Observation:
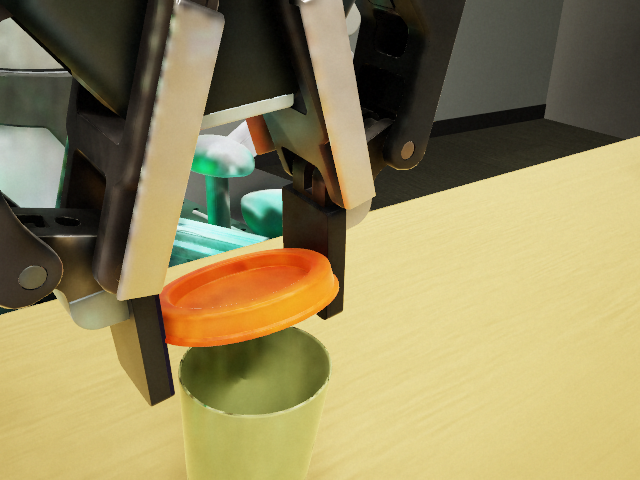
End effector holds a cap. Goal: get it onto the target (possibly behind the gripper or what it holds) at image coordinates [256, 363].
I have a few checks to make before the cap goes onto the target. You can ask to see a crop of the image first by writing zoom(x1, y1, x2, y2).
zoom(110, 190, 390, 470)
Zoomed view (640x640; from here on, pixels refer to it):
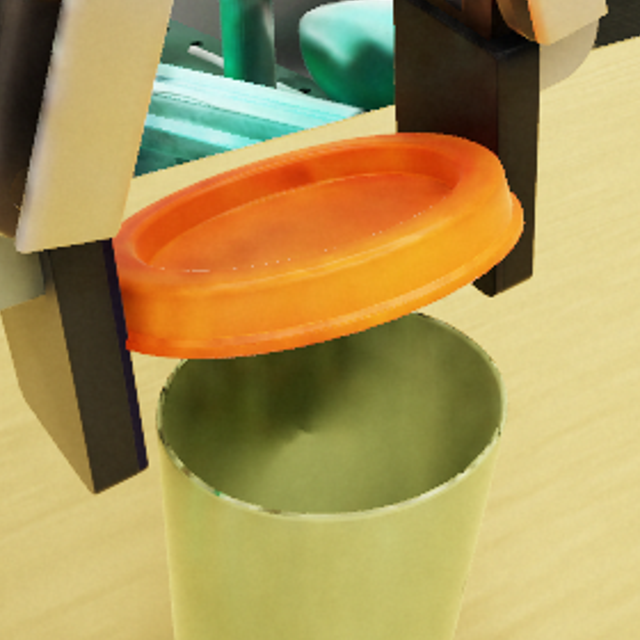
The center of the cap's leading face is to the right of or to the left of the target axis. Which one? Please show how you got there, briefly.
Leading end at (315,259), target at (334,395)
Gap along the axis ≈ 21.5 mm
Pushed straight on, it lands at (319,409)
Its miss has a component of 15.4 px to the left
Scale that way ≈ 8.01 px/mm
Offset = 15.4 / 8.01 = 1.9 mm
So: Left
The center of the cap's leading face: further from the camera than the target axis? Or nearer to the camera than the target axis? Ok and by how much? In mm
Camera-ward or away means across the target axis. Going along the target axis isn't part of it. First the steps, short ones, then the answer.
Leading end at (315,259), target at (334,395)
Gap along the axis ≈ 21.5 mm
Pushed straight on, it lands at (319,409)
Its miss has a component of 12.9 px nearer to the camera
Scale that way ≈ 4.73 px/mm
Offset = 12.9 / 4.73 = 2.7 mm
So: 2.7 mm nearer
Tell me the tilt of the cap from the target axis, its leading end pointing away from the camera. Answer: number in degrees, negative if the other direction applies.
-11
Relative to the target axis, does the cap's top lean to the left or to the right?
Left
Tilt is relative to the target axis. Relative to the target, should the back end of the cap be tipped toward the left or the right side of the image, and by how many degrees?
Toward the right side, 12 degrees
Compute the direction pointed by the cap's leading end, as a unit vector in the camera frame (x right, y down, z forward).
[0.20, 0.95, 0.24]
